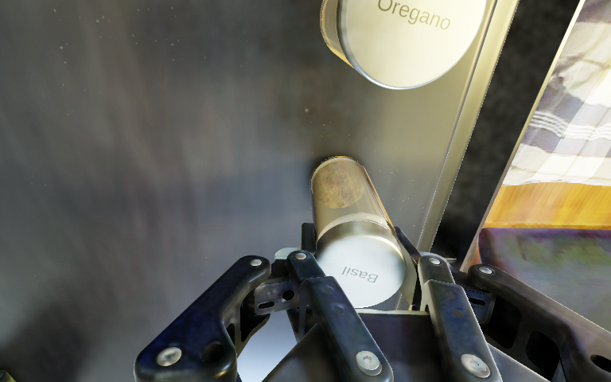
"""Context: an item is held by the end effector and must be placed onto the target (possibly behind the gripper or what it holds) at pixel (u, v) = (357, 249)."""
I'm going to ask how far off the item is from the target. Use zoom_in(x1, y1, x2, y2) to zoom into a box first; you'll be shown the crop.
zoom_in(270, 140, 450, 320)
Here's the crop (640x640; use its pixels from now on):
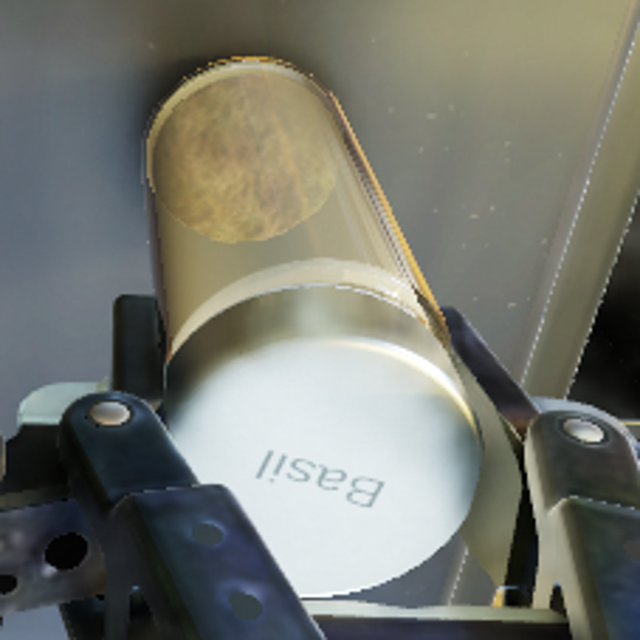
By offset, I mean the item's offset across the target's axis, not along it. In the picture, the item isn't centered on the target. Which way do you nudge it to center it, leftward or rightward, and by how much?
Rightward, 2 mm
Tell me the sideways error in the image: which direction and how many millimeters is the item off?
Left, 2 mm
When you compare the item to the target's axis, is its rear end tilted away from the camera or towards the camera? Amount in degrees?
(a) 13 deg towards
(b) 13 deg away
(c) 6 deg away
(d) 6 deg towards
d
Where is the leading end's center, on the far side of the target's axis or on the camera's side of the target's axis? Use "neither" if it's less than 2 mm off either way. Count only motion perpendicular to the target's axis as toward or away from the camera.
neither
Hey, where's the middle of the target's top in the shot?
(309, 389)
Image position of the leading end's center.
(304, 414)
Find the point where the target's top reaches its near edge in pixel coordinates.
(280, 277)
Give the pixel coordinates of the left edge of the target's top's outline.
(171, 423)
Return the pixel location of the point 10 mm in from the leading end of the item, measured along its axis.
(315, 460)
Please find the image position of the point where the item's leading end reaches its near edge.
(269, 287)
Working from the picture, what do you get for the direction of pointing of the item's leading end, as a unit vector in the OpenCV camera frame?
[0.00, -0.42, 0.91]
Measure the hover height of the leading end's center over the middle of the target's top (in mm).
4 mm
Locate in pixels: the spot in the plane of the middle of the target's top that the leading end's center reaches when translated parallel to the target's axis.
(298, 393)
